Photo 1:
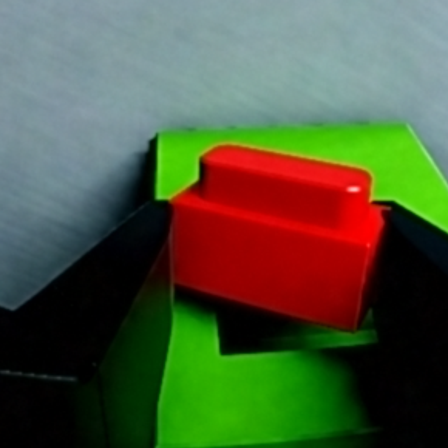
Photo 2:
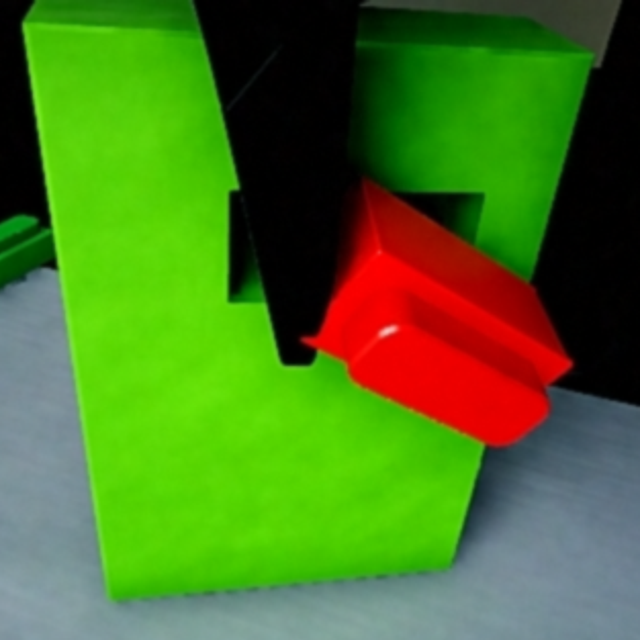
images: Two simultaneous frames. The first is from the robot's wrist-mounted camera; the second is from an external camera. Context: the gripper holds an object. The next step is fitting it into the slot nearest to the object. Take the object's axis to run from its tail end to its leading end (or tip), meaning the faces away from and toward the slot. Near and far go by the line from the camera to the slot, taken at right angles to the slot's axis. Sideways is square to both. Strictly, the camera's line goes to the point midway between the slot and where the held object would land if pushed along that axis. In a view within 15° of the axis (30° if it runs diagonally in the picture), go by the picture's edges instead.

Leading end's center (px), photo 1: (274, 287)
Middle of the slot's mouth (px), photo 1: (316, 314)
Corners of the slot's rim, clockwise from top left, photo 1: (213, 289), (398, 276), (425, 338), (220, 355)
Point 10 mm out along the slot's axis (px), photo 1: (321, 269)
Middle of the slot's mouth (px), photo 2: (355, 249)
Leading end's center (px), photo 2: (419, 275)
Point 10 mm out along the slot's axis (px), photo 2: (371, 284)
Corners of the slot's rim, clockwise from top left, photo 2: (228, 189), (485, 192), (462, 299), (227, 304)
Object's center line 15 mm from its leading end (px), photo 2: (445, 353)
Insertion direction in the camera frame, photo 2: [-0.19, -0.61, 0.77]
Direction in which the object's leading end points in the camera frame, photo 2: [-0.13, -0.74, 0.66]
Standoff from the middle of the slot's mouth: 6.0 mm
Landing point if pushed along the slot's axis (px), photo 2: (407, 254)
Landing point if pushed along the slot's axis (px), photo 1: (272, 314)
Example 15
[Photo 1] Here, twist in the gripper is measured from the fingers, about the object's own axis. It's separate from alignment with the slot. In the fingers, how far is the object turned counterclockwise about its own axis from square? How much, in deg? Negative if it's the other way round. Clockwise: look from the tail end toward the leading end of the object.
-28
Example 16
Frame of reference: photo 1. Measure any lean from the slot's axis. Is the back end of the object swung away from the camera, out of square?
Yes
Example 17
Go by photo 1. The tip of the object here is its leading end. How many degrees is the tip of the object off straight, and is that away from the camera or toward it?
10°, toward the camera
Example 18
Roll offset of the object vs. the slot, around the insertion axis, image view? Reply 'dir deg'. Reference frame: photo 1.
cw 31
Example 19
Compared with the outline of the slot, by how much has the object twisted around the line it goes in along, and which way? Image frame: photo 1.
Clockwise, 31°.
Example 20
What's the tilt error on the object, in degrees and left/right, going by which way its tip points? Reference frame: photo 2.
7° right
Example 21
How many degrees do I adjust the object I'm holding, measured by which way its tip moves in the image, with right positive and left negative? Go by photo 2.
-7°
